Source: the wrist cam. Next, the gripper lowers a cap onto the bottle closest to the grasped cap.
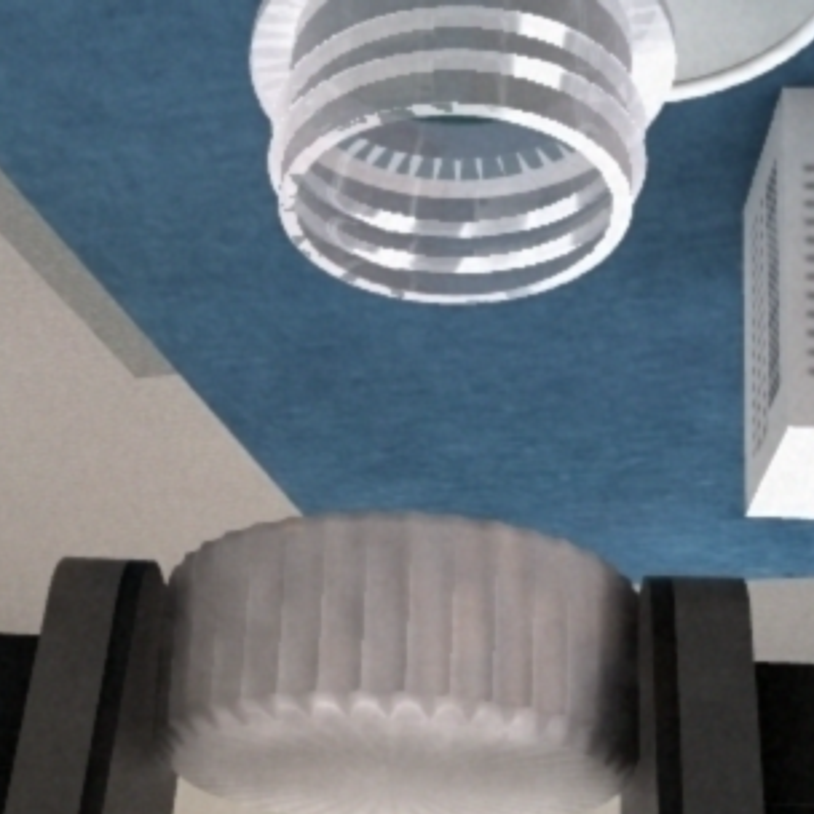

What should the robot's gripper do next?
Shift the cap 2 mm right and 2 mm away from the camera. Then push it straight on.
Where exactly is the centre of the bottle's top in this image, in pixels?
(452,215)
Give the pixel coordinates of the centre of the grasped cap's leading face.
(401,605)
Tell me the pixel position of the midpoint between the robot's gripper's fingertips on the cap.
(393,691)
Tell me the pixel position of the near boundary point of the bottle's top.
(460,102)
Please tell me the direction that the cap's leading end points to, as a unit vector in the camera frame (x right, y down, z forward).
[0.07, -0.94, 0.32]
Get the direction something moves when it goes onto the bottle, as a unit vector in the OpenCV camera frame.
[0.08, -0.95, 0.30]
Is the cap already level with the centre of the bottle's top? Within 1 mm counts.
no
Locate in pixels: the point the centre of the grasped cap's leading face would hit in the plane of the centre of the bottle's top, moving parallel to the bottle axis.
(427,198)
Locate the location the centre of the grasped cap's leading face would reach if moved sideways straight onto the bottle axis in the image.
(429,616)
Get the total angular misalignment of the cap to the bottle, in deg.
2°
